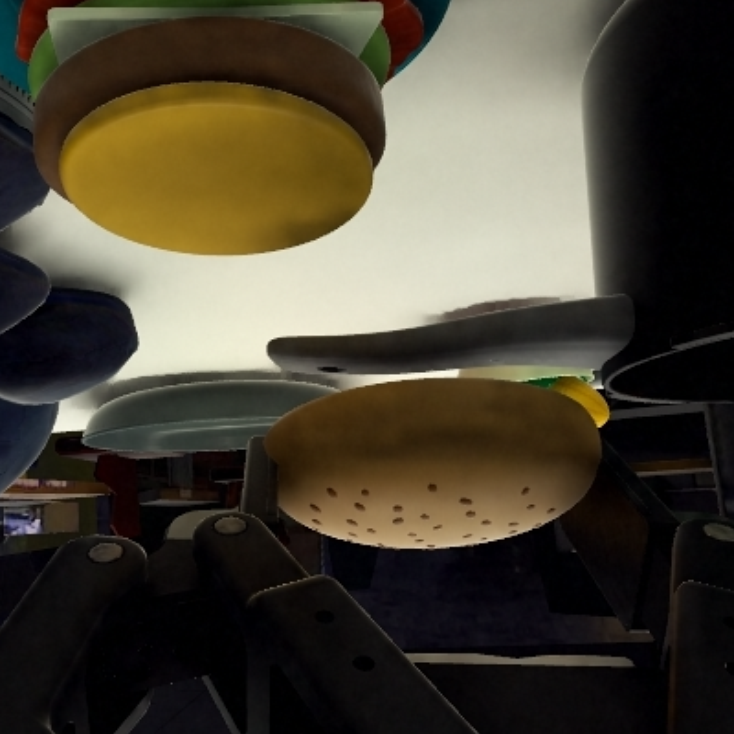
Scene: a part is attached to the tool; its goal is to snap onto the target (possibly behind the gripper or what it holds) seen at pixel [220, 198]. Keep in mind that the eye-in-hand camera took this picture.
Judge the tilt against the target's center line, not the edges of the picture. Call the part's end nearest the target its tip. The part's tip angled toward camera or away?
away
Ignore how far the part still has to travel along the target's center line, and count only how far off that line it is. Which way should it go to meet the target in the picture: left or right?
Left
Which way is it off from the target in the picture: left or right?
Right
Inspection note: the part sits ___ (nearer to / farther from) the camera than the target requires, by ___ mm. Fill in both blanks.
Farther from, 23 mm
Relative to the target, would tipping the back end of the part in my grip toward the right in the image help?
Yes
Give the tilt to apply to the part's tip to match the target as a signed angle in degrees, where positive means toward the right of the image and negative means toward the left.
-2°
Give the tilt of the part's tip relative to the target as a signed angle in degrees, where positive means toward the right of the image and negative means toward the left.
+2°
